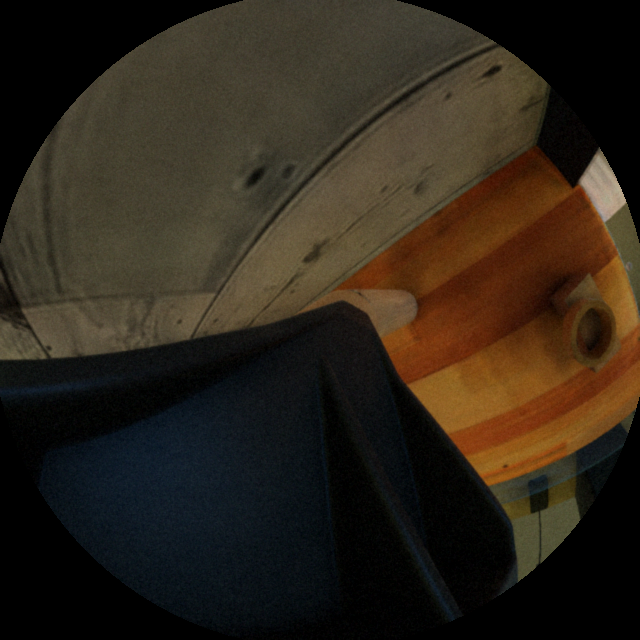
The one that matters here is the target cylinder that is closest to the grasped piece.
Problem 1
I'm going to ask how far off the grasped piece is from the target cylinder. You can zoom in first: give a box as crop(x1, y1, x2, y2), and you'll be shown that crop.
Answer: crop(290, 260, 420, 390)
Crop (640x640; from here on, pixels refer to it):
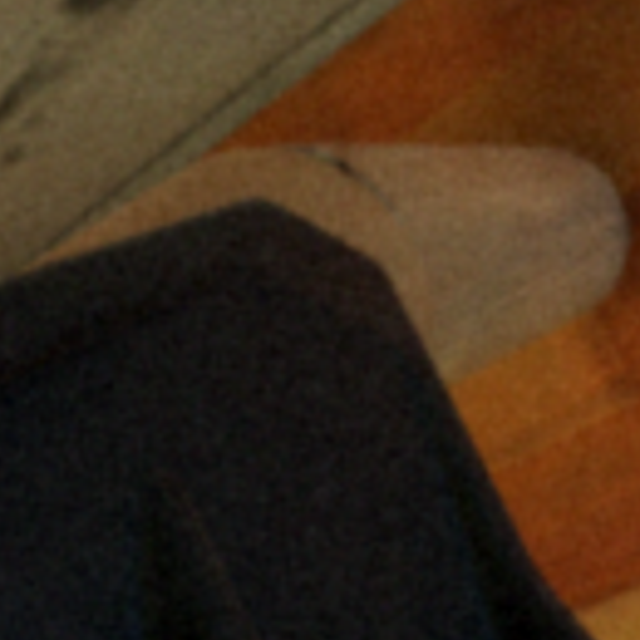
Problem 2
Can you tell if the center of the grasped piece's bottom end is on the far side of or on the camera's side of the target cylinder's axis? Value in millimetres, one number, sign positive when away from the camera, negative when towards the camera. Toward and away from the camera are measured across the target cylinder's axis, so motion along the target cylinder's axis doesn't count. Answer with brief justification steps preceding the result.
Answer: Leading end at (272, 306), target cylinder at (280, 300)
Gap along the axis ≈ 7.5 mm
Pushed straight on, it lands at (311, 297)
Its miss has a component of 30.7 px towards the camera
Scale that way ≈ 9.14 px/mm
Offset = 30.7 / 9.14 = 3.4 mm
Final answer: -3.4
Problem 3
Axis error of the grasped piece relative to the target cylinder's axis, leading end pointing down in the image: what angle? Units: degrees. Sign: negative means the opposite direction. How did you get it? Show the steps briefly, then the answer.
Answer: Leading end at (272, 306)
10 mm back along its center line: (232, 349)
If it were straight, that would be at (210, 322)
The difference has a component of 31.9 px down in the image
At about 12.37 px/mm, that's 31.9 / 12.37 = 2.6 mm
Its back end leans asin(2.6 / 10) = 15° that way, so its leading end points up in the image
Final answer: -15
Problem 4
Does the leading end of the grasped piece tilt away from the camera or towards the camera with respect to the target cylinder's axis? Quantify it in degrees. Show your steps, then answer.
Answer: Leading end at (272, 306)
10 mm back along its center line: (232, 349)
If it were straight, that would be at (210, 322)
The difference has a component of 11.9 px towards the camera
At about 10.27 px/mm, that's 11.9 / 10.27 = 1.2 mm
Its back end leans asin(1.2 / 10) = 7° that way, so its leading end points away from the camera
Final answer: Away, 7°
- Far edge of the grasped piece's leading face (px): (138, 343)
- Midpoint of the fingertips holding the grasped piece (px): (160, 371)
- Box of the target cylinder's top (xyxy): [156, 145, 423, 451]
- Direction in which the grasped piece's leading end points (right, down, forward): [0.42, -0.34, 0.84]
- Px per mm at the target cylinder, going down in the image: 10.5
